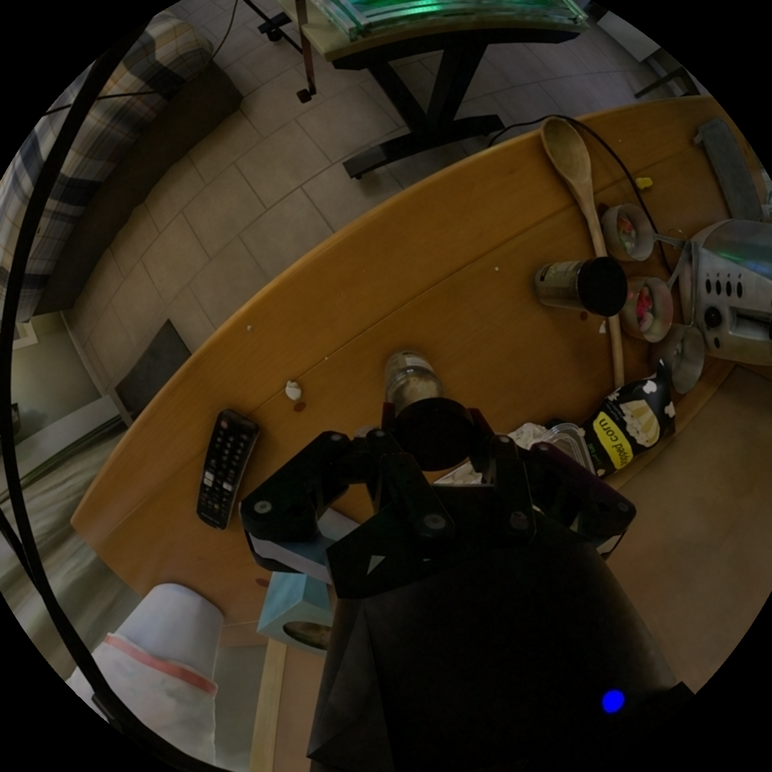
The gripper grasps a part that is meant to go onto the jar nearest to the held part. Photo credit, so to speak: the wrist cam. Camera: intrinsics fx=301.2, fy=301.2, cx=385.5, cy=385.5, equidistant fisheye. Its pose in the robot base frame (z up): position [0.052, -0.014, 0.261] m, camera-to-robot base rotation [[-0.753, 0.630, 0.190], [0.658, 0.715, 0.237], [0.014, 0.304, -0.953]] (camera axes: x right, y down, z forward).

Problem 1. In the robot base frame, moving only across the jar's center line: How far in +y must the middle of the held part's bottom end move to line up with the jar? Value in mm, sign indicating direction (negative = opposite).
-5.7
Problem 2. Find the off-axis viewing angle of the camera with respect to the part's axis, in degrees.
41.5°
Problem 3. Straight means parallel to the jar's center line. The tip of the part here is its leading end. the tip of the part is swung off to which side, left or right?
right
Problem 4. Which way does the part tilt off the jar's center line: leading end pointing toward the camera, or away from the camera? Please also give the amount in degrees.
toward, 13.3°
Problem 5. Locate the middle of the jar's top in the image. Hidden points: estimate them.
(416, 404)
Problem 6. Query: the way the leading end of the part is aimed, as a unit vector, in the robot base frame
[-0.20, -0.17, -0.97]
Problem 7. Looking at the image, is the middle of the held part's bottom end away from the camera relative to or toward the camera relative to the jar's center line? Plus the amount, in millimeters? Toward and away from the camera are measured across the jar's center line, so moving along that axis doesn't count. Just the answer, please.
away, 4.4 mm
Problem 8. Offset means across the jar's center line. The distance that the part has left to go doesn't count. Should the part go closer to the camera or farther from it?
Closer
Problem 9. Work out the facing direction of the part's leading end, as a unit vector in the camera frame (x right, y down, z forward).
[0.03, -0.54, 0.84]
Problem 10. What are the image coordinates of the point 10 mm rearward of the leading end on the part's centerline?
(434, 443)
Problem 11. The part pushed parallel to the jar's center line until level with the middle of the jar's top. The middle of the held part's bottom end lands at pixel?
(425, 408)
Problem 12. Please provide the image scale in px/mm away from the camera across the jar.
1.5
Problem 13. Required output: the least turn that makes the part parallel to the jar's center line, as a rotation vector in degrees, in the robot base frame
[10, -12, 0]
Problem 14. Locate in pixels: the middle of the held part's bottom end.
(433, 430)
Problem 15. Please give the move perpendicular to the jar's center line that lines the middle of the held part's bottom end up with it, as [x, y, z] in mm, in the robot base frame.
[2.3, -5.7, 0.0]
